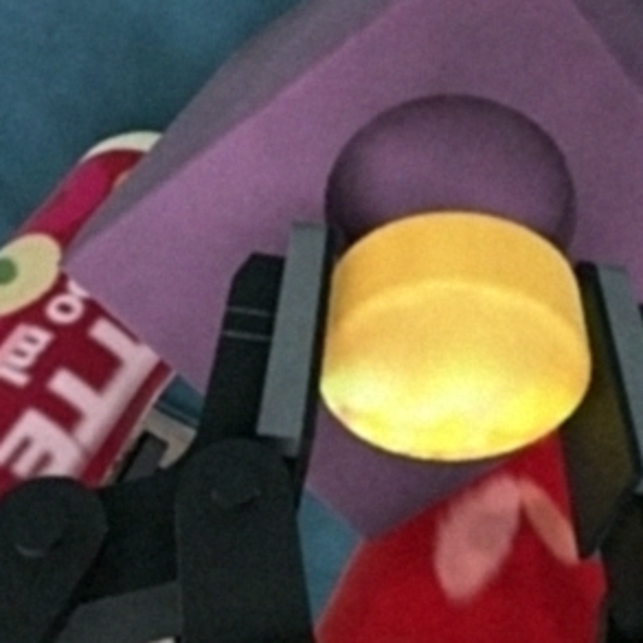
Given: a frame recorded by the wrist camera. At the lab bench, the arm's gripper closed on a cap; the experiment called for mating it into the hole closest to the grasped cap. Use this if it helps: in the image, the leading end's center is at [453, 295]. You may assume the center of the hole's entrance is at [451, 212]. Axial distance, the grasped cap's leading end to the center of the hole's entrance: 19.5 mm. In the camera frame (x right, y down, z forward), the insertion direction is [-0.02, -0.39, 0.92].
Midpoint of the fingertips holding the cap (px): [449, 309]
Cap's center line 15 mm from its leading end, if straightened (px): [459, 357]
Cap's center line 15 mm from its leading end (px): [457, 376]
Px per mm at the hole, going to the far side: 5.1
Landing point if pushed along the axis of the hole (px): [447, 232]
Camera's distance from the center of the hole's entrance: 15.2 cm
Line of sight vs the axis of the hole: 29 degrees
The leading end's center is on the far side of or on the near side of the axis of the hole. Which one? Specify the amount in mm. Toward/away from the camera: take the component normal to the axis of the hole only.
Far side, 3.9 mm
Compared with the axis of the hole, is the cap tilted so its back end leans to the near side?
No
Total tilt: 14 degrees
